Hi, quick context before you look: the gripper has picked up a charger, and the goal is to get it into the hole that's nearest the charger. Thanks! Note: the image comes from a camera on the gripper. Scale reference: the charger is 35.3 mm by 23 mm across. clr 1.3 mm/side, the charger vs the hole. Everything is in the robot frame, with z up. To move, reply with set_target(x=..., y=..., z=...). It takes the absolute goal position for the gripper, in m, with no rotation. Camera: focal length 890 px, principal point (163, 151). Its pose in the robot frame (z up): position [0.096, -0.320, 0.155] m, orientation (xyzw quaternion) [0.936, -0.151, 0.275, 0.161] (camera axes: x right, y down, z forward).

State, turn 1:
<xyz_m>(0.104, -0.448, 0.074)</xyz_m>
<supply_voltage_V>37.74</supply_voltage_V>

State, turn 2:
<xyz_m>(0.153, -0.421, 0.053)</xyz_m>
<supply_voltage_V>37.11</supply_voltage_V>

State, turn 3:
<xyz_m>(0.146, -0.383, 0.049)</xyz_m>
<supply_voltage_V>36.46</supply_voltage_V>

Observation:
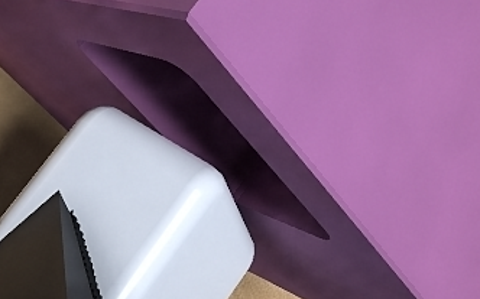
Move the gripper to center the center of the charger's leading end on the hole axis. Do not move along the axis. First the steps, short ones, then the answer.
Now at (0.146, -0.383, 0.049)
Move by (-0.005, 0.008, 0.011)
x: 0.146 - 0.005 = 0.141
y: -0.383 + 0.008 = -0.375
z: 0.049 + 0.011 = 0.060
So: set_target(x=0.141, y=-0.375, z=0.060)
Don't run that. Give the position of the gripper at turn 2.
(0.153, -0.421, 0.053)
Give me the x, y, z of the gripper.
(0.146, -0.383, 0.049)
